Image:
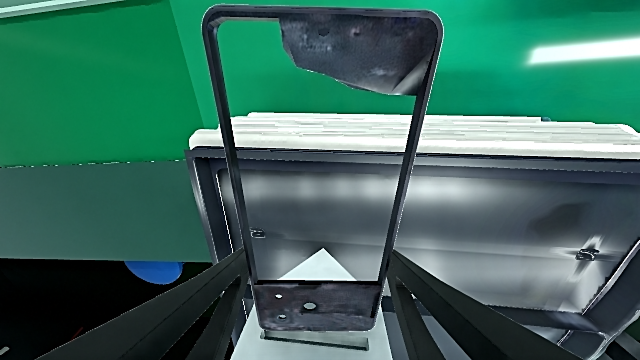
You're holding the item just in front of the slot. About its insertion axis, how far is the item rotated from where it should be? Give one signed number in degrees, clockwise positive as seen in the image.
-5°
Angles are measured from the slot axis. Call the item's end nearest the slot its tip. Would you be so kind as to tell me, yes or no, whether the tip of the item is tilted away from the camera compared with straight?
Yes
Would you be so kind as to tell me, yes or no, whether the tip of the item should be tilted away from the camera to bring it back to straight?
No
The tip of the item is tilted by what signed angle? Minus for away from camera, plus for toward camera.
-3°
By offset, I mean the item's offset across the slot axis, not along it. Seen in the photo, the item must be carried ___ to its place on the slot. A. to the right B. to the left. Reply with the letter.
B
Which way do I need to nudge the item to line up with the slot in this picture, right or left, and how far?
Left, 2 mm
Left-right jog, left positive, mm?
2 mm
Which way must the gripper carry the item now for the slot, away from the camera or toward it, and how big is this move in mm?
Away from the camera, 3 mm.
